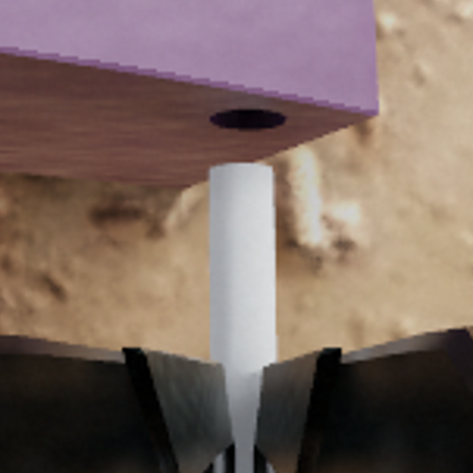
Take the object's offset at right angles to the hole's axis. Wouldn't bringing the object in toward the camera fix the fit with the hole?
Yes

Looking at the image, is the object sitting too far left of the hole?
Yes

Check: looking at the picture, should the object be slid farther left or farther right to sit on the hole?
Farther right
